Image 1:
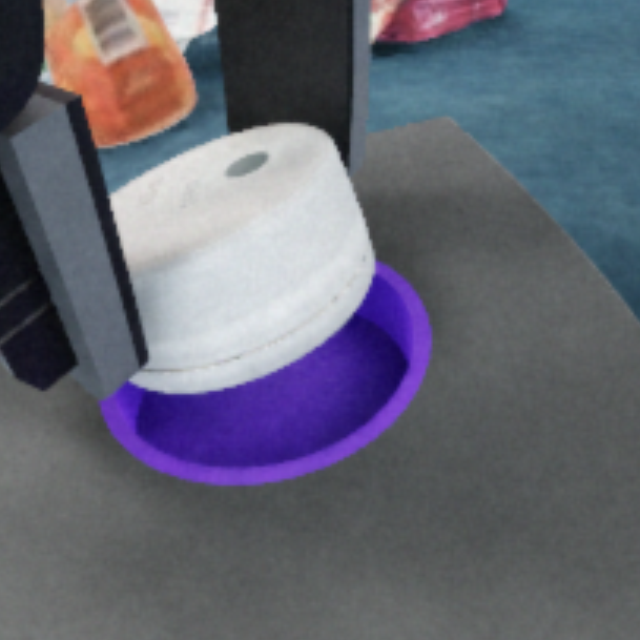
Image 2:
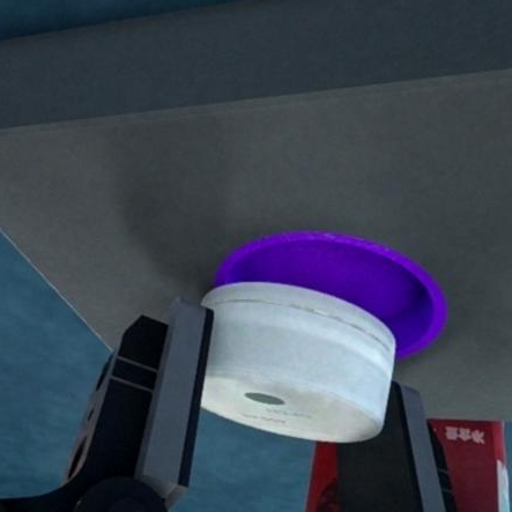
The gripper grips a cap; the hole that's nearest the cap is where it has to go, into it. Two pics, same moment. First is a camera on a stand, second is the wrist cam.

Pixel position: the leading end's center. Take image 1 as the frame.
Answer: (239, 296)

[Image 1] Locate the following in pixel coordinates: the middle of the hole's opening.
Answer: (259, 341)

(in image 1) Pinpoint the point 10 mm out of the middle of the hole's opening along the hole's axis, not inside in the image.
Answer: (244, 283)

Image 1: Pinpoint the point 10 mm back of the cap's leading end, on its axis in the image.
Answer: (212, 237)

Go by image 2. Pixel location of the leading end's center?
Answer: (297, 327)

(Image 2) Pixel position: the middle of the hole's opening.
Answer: (327, 306)

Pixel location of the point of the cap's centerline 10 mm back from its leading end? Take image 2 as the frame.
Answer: (286, 374)

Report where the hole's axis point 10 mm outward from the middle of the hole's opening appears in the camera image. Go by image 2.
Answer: (320, 350)

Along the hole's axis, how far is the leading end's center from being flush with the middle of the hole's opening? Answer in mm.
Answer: 3.7 mm

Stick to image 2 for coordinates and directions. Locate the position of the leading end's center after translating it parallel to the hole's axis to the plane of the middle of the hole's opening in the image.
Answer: (300, 312)

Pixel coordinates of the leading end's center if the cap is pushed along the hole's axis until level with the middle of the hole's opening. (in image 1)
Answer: (244, 316)

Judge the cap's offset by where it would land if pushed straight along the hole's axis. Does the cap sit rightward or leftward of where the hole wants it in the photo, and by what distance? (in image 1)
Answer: Leftward, 1.2 mm

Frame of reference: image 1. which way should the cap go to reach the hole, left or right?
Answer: right

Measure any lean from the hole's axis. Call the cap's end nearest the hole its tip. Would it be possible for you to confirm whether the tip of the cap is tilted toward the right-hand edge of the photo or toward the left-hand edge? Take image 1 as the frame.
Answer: It is tilted toward the right-hand edge.

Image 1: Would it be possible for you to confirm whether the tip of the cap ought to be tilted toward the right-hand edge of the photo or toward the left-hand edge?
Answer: It ought to be tilted toward the left-hand edge.

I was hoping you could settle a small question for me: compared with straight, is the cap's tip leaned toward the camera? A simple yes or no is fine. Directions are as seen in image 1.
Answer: Yes

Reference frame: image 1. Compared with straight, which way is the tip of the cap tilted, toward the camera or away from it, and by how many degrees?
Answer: Toward the camera, 7°

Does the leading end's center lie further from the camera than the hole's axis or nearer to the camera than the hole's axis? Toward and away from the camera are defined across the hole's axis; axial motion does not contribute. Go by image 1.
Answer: Further

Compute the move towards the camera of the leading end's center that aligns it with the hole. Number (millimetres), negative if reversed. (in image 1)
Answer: +6.4

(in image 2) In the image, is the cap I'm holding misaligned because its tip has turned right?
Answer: Yes

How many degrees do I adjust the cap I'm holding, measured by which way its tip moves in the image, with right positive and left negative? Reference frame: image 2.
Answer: -3°
